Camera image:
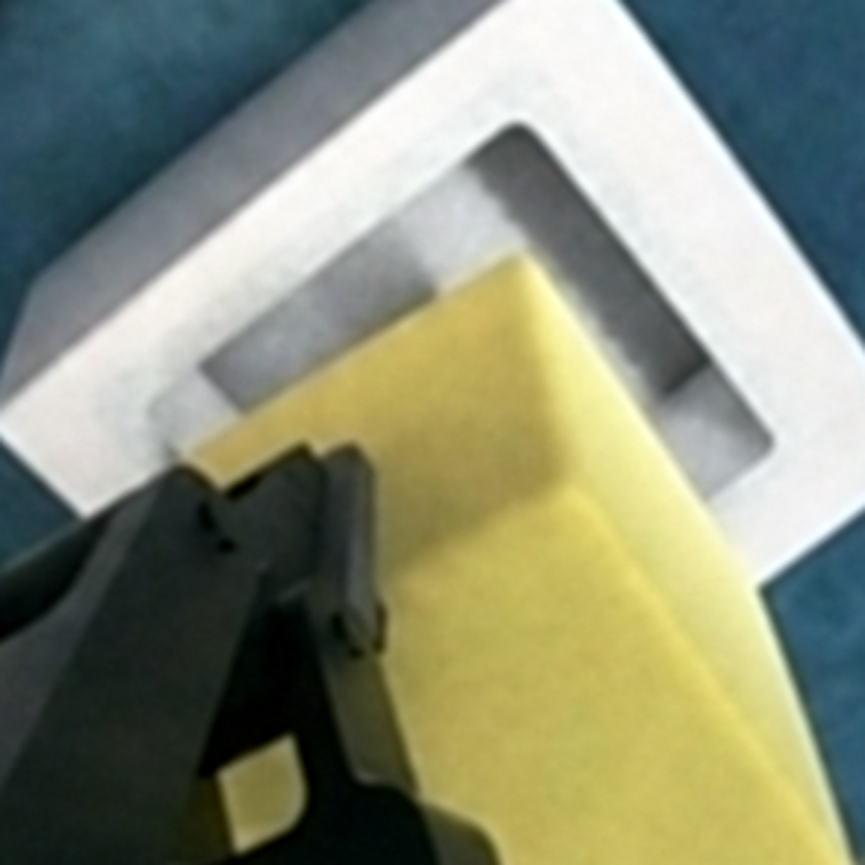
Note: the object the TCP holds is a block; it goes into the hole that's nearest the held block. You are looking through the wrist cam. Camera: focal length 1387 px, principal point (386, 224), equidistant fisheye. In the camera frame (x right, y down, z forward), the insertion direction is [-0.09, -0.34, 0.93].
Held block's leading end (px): (452, 536)
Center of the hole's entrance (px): (473, 432)
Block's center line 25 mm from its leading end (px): (454, 627)
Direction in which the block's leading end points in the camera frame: [0.03, -0.31, 0.95]
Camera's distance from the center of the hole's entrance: 22.0 cm
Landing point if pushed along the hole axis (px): (443, 501)

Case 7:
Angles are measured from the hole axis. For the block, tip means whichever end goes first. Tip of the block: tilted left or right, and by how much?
Right by 6.6°

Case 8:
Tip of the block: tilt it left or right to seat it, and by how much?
Left by 6.6°

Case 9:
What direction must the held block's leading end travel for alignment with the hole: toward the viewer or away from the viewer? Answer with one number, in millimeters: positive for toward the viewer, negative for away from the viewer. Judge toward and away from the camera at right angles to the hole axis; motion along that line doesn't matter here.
+11

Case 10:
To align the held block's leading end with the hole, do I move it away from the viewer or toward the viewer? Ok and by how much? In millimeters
11 mm toward

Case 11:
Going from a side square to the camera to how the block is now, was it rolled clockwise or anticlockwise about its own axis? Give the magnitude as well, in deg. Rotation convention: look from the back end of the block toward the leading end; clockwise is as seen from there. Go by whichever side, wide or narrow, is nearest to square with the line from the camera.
32.7° anticlockwise

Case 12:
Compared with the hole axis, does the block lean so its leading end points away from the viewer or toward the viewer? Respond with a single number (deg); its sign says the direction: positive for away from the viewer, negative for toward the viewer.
+4.0

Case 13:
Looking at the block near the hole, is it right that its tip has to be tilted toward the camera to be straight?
Yes

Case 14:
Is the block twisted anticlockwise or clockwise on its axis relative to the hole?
Clockwise

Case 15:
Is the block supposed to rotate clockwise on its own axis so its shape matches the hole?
No
